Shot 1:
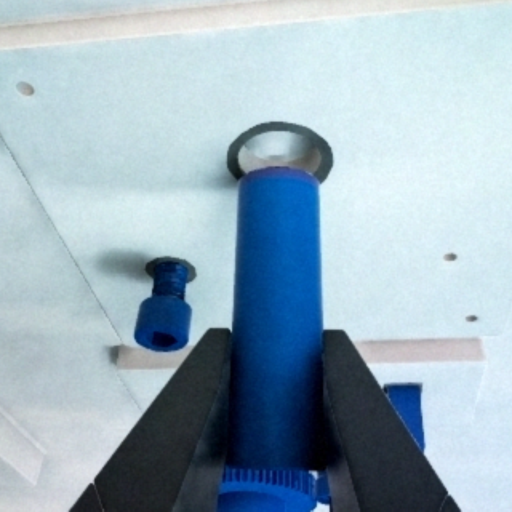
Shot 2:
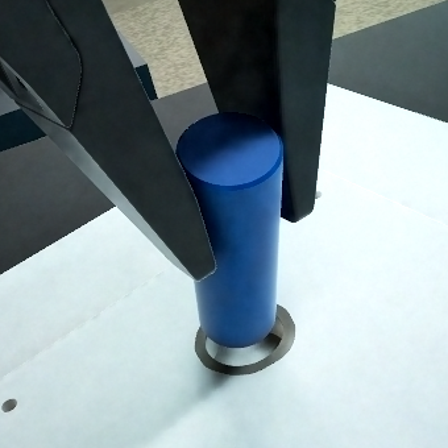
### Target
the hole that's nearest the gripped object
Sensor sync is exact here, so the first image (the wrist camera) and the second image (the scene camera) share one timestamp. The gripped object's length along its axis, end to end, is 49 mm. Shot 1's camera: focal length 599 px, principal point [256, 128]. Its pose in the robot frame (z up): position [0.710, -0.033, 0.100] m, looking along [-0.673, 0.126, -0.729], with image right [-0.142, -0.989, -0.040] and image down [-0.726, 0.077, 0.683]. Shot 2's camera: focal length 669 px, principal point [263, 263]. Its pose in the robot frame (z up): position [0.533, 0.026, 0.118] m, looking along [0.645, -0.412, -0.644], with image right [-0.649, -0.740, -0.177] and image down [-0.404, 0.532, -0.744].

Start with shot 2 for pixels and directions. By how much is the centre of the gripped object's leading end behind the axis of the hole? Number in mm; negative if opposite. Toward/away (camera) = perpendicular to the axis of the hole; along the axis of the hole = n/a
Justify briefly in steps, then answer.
Shot 2: leading end at [237, 315], hole at [243, 334]
Shot 1: leading end at [278, 182], hole at [279, 161]
Let g be the gap along the axis, d the offset away from shot 2's camera, and s the offset to the right in shot 2
s ≈ -0.2 mm
In shot 2 it looks 4.3 mm out along the axis: 0.7 g + 0.71 d = 4.3
In shot 1 it looks 4.2 mm out along the axis: 0.72 g - 0.65 d + 0.25 s = 4.2
Solving: g = 6.0 mm, d = 0.1 mm
=> 0.1
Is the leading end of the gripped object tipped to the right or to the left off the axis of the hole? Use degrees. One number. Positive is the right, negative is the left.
-7
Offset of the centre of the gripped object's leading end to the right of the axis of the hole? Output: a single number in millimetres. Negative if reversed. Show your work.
Leading end at [237, 315], hole at [243, 334]
Gap along the axis ≈ 6.0 mm
Pushed straight in, it lands at [243, 334]
Its miss has a component of 0.8 px to the left
Scale that way ≈ 4.67 px/mm
Offset = 0.8 / 4.67 = 0.2 mm
=> -0.2
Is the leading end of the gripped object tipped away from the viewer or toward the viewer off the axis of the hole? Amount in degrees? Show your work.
Leading end at [237, 315]
30 mm back along its center line: [233, 227]
If it were straight, that would be at [203, 199]
The difference has a component of 28.4 px toward the viewer
At about 3.28 px/mm, that's 28.4 / 3.28 = 8.7 mm
Its rear end leans asin(8.7 / 30) = 17° that way, so its leading end points away from the viewer
=> away, 17 deg
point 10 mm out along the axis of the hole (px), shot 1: [278, 198]
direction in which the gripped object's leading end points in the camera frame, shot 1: [0.03, -0.88, 0.48]
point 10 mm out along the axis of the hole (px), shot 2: [234, 301]
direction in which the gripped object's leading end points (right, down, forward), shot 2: [-0.01, 0.56, 0.83]
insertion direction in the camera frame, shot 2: [0.18, 0.74, 0.64]
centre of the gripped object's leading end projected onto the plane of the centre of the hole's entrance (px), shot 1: [279, 160]
